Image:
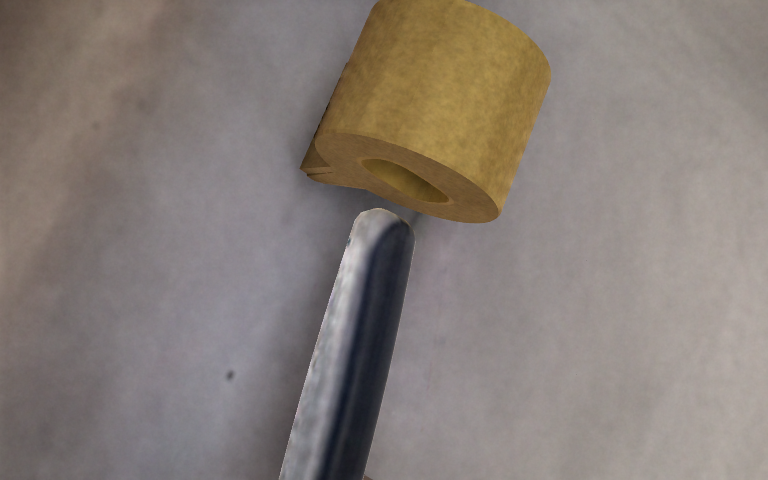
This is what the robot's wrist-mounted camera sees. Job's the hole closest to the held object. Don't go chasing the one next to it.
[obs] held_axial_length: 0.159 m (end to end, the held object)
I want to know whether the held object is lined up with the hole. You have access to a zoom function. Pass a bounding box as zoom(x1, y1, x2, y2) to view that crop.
zoom(170, 120, 530, 480)
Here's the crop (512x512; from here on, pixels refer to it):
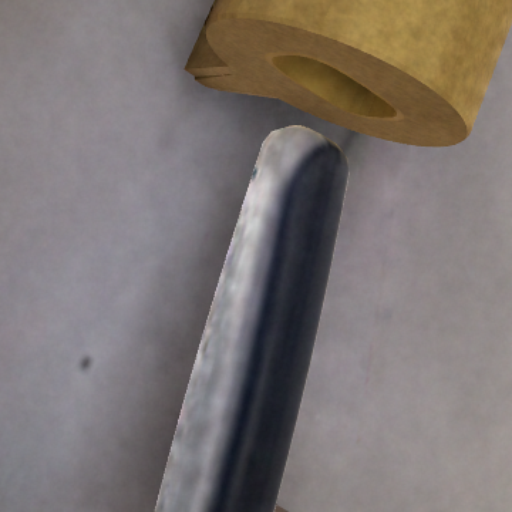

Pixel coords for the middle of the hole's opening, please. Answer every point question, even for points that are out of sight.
(334, 87)

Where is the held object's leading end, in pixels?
(312, 134)

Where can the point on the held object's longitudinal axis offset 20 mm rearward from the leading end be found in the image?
(274, 277)

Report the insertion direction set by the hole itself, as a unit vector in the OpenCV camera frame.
[0.37, -0.91, 0.19]

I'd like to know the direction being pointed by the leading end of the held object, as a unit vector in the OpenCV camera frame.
[0.24, -0.91, 0.33]

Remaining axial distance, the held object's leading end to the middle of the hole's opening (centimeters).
0.6 cm

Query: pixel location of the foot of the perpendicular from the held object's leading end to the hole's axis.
(316, 130)

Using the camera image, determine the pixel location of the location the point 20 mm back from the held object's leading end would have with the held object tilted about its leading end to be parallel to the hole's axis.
(255, 274)

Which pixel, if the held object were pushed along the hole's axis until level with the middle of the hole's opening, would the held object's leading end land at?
(330, 92)

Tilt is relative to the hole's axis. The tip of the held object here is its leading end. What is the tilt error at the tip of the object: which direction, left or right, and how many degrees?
Left, 7.0°

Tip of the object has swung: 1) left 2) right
1

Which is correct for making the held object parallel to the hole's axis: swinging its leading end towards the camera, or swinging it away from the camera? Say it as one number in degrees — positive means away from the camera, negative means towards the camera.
-8.7

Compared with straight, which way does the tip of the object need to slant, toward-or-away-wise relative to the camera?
Toward the camera

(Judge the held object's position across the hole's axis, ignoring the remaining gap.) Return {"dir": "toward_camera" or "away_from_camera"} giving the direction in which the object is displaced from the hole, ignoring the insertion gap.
{"dir": "away_from_camera"}

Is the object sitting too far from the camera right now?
Yes

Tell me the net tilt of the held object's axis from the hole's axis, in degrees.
11.2°
